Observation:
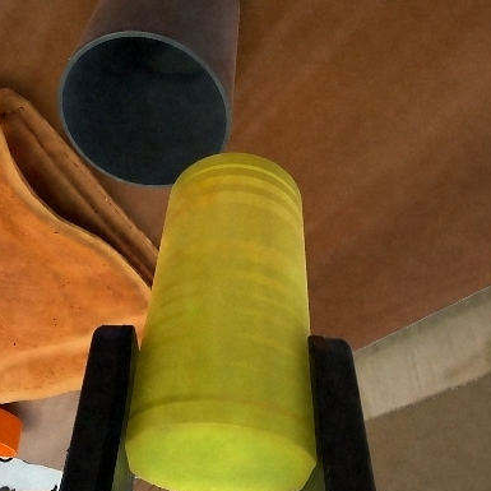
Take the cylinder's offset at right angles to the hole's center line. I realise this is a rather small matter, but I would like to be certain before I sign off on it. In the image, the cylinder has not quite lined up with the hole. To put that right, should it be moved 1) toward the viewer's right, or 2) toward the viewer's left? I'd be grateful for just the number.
2
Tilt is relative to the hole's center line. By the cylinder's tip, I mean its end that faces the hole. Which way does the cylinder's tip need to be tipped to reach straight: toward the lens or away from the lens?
Toward the lens, by 2°.
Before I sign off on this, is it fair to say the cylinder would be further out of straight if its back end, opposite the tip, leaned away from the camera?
No
